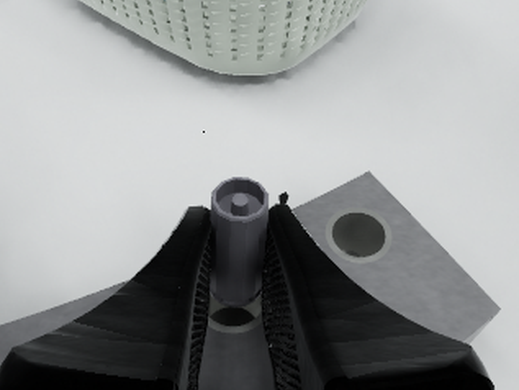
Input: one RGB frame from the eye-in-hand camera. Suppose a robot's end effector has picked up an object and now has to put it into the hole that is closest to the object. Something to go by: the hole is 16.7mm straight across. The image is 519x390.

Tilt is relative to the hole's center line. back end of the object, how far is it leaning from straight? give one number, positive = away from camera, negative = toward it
+2°

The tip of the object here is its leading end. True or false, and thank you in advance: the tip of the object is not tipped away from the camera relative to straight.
True

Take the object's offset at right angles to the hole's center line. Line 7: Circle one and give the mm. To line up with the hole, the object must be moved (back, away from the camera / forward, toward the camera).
Forward, toward the camera, 2.3 mm
